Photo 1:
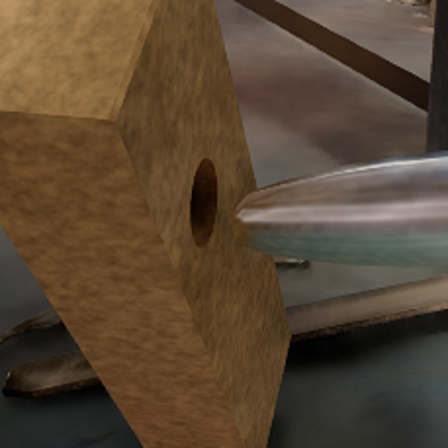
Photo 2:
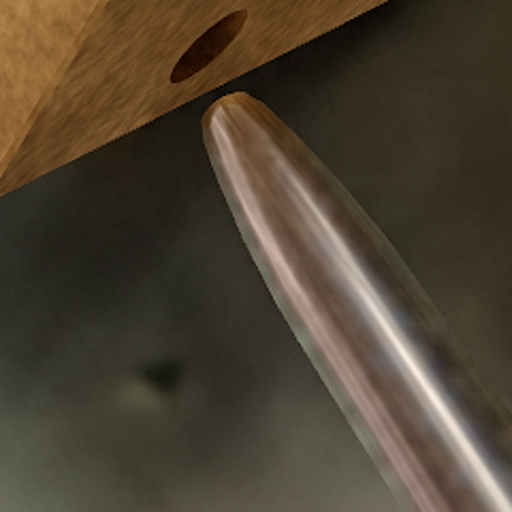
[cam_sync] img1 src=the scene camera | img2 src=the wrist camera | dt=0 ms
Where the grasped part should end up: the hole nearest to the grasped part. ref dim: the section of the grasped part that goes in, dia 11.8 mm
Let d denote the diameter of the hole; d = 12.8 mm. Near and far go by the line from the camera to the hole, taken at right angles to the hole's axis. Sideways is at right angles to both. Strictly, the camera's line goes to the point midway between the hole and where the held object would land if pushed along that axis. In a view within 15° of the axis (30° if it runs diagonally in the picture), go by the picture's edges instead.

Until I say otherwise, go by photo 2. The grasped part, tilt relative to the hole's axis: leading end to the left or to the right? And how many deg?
Right, 9 deg
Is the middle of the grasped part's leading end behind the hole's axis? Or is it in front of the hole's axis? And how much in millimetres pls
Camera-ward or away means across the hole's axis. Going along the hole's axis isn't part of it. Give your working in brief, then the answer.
Photo 2: leading end at [222, 105], hole at [208, 46]
Photo 1: leading end at [239, 222], hole at [204, 203]
Let g be the gap along the axis, d the offset away from photo 2's camera, and s the offset to the right in photo 2
s ≈ -3.8 mm
In photo 2 it looks 6.3 mm out along the axis: 0.97 g + 0.25 d = 6.3
In photo 1 it looks 2.1 mm across the axis (down is positive): 0.96 d - 0.28 s = 2.1
Solving: g = 6.2 mm, d = 1.1 mm
Answer: Behind, 1.1 mm
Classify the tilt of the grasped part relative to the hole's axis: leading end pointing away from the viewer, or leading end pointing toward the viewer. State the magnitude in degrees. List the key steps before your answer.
If it were straight, the grasped part would be seen about 78° from end-on
It's seen about 67° from end-on
Its tail end leans 78 - 67 = 11° toward the viewer, so its leading end points away from the viewer
Answer: Away, 11 deg
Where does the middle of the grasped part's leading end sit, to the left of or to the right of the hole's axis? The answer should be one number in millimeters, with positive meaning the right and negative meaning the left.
-3.8
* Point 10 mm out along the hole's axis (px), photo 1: [272, 210]
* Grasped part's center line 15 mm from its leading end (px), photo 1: [340, 217]
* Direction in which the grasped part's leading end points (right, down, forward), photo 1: [-0.93, 0.00, 0.37]
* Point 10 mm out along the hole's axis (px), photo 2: [264, 105]
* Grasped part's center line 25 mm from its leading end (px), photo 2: [335, 279]
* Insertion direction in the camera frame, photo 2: [-0.63, -0.70, 0.34]
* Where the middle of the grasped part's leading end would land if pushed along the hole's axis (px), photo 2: [188, 69]
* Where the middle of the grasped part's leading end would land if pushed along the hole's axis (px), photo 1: [196, 218]
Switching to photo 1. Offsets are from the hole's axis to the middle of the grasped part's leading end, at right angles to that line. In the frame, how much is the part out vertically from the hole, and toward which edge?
2.2 mm, toward the bottom edge
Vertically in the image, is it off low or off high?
Low
